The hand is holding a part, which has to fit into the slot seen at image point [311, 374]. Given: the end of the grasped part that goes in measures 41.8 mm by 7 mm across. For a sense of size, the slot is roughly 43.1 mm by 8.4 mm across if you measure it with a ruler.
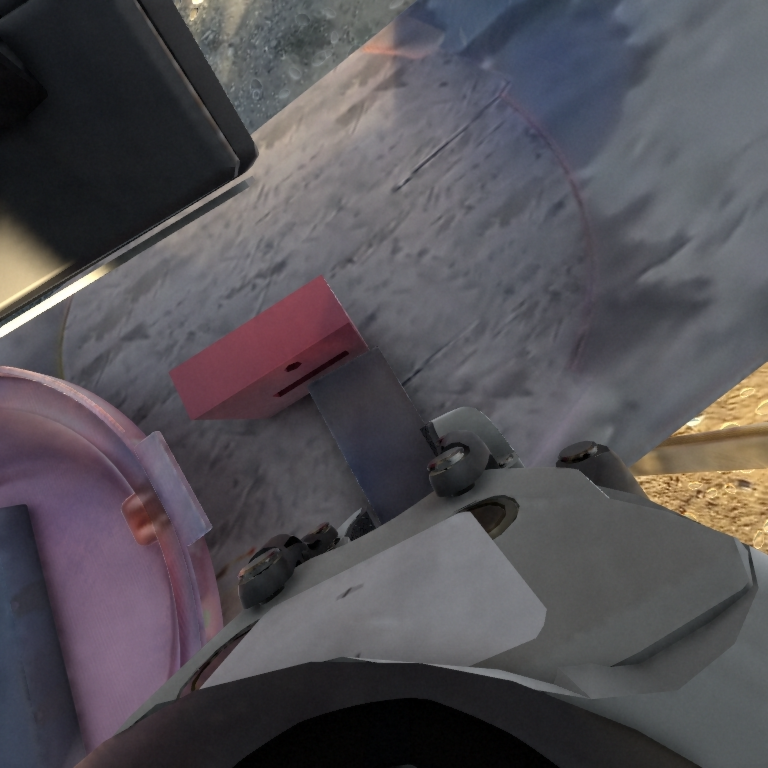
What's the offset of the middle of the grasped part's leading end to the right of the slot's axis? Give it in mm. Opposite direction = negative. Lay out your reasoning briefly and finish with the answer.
Leading end at [342, 365], slot at [311, 374]
Gap along the axis ≈ 3.1 mm
Pushed straight in, it lands at [339, 360]
Its miss has a component of 30.8 px to the right
Scale that way ≈ 1.99 px/mm
Offset = 30.8 / 1.99 = 15.5 mm
=> 15.5

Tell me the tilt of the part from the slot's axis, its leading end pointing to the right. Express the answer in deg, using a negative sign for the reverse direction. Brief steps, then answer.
Leading end at [342, 365]
50 mm back along its center line: [391, 452]
If it were straight, that would be at [392, 451]
The difference has a component of 1.9 px to the left
At about 2.06 px/mm, that's 1.9 / 2.06 = 0.9 mm
Its rear end leans asin(0.9 / 50) = 1° that way, so its leading end points to the right
=> 1

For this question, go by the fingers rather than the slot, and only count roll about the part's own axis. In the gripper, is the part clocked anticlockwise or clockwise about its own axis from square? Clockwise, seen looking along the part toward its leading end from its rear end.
clockwise

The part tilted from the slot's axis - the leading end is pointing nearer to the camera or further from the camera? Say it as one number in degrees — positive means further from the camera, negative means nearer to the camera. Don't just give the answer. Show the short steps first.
If it were straight, the part would be seen about 73° from end-on
It's seen about 74° from end-on
Its rear end leans 74 - 73 = 1° further from the camera, so its leading end points nearer to the camera
=> -1

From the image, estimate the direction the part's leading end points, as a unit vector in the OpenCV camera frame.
[-0.50, -0.85, 0.14]

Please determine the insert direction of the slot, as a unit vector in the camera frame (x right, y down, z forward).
[-0.51, -0.84, 0.16]

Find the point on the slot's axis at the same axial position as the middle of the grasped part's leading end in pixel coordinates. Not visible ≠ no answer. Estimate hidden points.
[314, 379]
